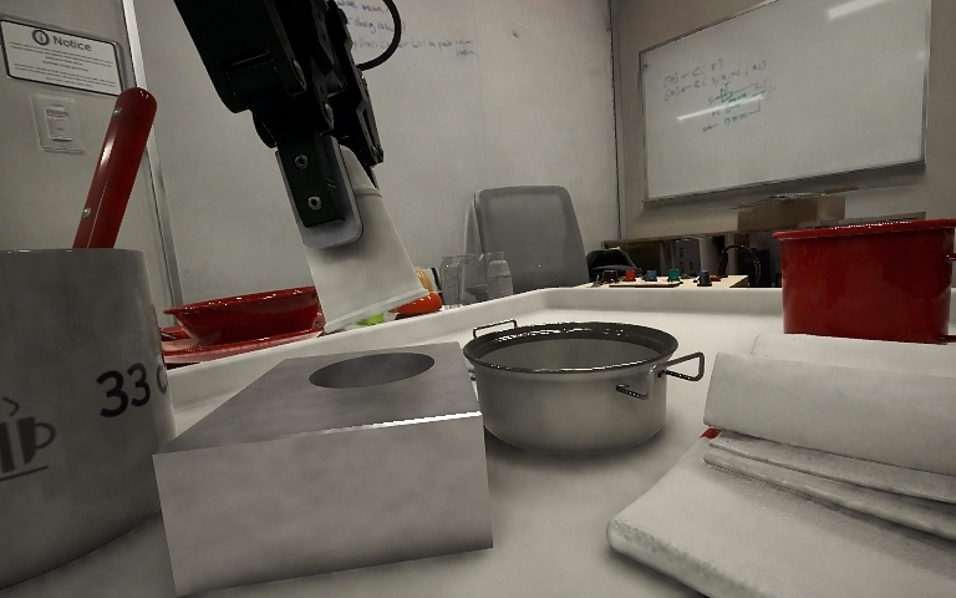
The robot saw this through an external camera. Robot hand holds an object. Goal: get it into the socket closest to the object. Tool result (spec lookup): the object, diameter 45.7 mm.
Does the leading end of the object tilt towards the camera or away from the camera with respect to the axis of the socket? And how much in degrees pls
towards, 7 deg
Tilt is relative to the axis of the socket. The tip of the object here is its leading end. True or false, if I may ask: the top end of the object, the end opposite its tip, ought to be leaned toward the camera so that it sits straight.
True
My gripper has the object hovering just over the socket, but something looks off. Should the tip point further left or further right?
Further left.
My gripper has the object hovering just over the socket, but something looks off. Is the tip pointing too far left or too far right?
Too far right.
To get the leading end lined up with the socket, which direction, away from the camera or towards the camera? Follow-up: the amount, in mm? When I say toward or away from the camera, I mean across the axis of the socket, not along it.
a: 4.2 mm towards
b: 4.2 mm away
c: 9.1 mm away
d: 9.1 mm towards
d
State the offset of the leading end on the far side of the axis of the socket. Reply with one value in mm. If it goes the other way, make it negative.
9.1
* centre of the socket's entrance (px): [373, 368]
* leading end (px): [379, 313]
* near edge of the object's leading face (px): [378, 314]
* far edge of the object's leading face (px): [380, 313]
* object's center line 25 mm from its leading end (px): [358, 258]
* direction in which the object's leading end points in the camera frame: [0.35, 0.94, 0.05]
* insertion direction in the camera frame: [0.08, 0.99, 0.11]
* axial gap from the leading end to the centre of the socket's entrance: 20.7 mm
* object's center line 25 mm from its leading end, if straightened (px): [373, 255]
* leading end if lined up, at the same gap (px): [368, 318]
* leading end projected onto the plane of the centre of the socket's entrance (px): [384, 361]
